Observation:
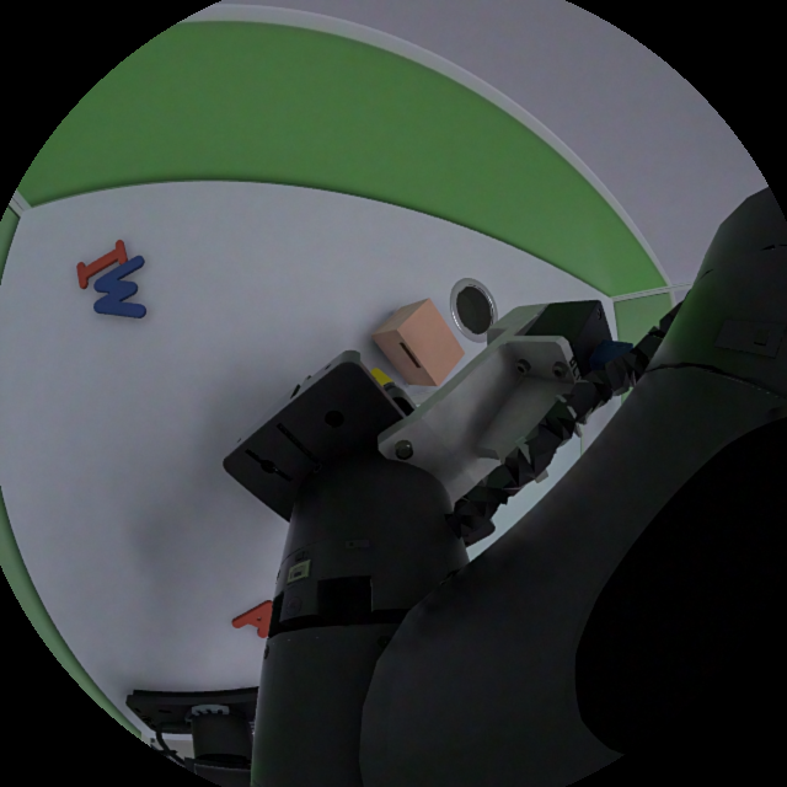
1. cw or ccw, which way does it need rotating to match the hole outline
cw
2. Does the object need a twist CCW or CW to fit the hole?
It needs a 27° twist CW.
